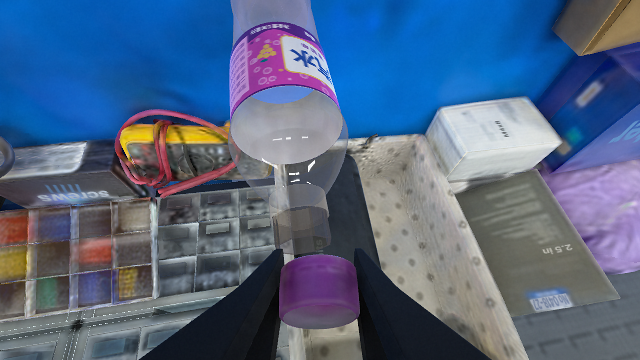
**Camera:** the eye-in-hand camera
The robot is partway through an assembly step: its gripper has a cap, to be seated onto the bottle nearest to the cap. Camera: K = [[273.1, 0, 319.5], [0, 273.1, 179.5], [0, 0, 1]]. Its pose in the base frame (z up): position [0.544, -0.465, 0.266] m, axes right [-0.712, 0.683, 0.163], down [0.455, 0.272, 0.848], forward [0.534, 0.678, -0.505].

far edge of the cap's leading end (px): (319, 288)
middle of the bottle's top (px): (303, 245)

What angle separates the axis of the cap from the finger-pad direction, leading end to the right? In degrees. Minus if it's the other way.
-2

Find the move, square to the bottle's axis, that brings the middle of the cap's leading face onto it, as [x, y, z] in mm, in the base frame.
[2.9, -3.2, 0.0]

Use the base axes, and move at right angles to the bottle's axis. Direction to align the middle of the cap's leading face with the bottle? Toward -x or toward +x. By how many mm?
+x, 2.9 mm
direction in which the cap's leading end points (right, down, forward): [-0.03, -0.72, 0.69]

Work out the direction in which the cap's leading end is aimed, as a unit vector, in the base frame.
[0.06, 0.25, -0.97]
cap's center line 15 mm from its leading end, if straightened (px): (324, 313)
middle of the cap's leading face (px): (318, 272)
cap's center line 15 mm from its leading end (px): (319, 312)

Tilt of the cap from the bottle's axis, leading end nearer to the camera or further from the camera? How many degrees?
further, 13°

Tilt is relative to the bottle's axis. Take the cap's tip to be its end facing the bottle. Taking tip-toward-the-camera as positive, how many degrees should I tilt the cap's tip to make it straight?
13 degrees
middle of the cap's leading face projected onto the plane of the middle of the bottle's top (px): (313, 244)
